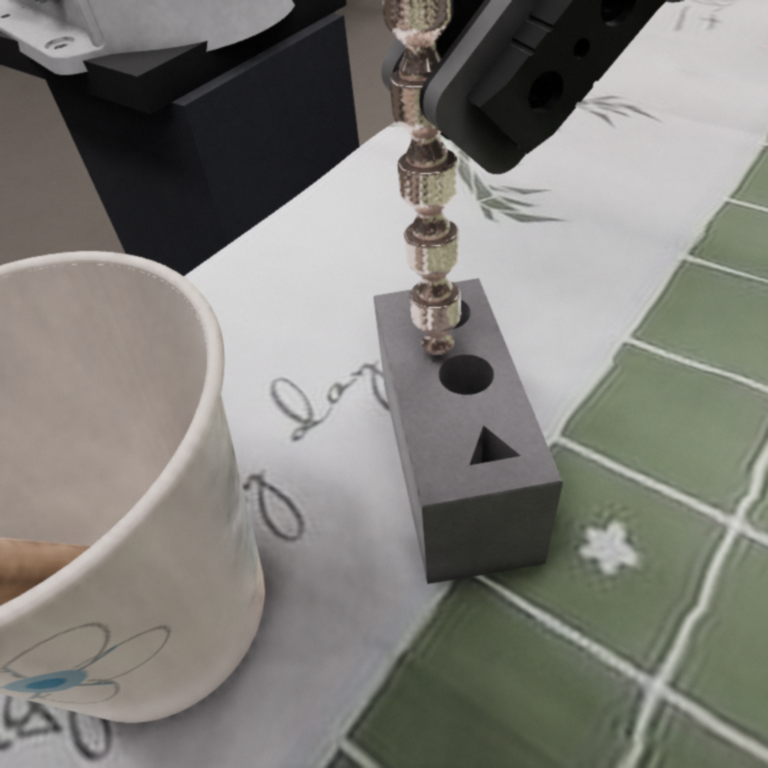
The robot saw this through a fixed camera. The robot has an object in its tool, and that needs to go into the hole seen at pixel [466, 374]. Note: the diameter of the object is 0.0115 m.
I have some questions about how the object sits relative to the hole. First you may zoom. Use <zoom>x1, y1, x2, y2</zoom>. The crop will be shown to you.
<zoom>340, 150, 600, 410</zoom>
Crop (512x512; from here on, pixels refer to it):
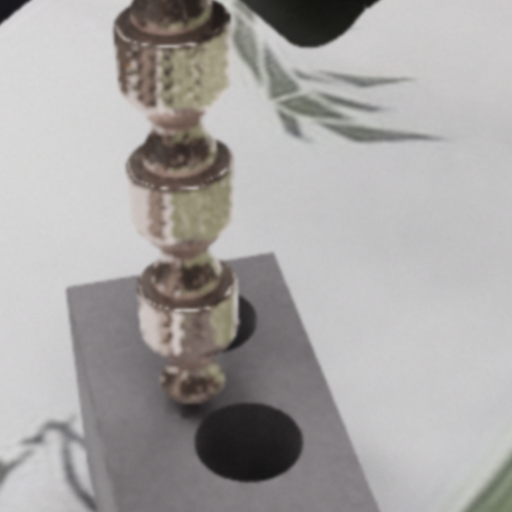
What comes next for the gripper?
Tilt the object's back end 4° closer to the camera, pivoting on its lower end. Shift the object 7 mm right and 7 mm closer to the camera. Then slide it straight in.
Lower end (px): (192, 384)
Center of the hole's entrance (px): (248, 441)
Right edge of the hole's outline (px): (303, 440)
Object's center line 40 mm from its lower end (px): (175, 87)
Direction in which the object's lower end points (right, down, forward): [0.10, 0.72, 0.69]
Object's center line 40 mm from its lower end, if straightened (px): (184, 101)
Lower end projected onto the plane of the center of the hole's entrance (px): (193, 401)
